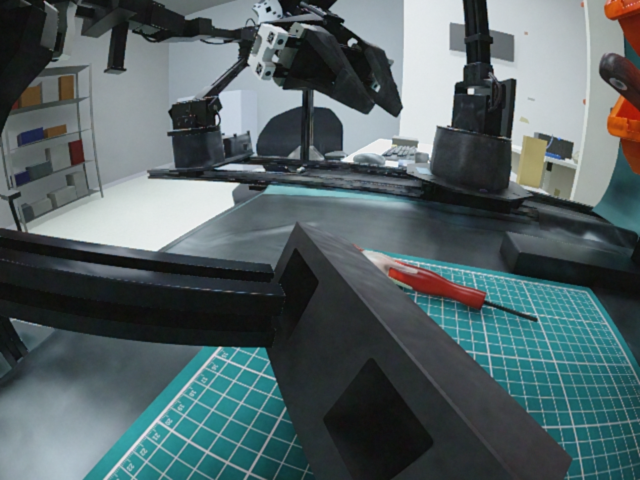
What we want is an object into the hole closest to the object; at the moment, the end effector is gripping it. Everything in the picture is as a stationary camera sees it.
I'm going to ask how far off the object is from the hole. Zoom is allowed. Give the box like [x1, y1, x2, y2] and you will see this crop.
[30, 120, 390, 480]
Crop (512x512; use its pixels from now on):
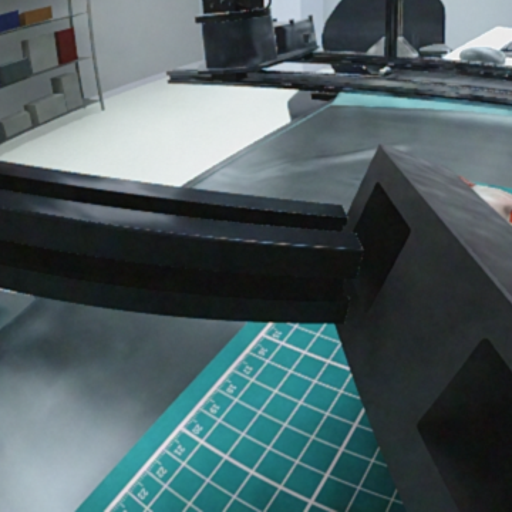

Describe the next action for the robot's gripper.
Tilt the object's back end 8° up in the image and 6° closer to the camera, pivoting on its leading end. Move the object 0.0053 m up in the image and 0.0037 m closer to the camera. Then push it straight in.

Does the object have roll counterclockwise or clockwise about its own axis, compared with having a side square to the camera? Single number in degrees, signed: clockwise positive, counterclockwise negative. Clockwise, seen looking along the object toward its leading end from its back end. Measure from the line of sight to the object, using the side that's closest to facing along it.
+35

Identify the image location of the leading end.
(342, 262)

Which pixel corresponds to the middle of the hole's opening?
(371, 245)

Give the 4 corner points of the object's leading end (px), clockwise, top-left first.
(341, 203), (364, 250), (343, 325), (325, 271)

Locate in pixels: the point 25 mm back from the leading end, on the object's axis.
(229, 255)

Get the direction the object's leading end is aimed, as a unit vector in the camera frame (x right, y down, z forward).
[0.89, 0.12, 0.44]

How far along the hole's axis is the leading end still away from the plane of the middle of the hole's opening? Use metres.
0.0046 m

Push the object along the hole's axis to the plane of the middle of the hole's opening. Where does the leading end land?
(360, 266)

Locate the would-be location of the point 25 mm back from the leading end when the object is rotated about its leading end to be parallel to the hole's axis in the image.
(232, 238)

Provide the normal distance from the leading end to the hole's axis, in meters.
0.0064
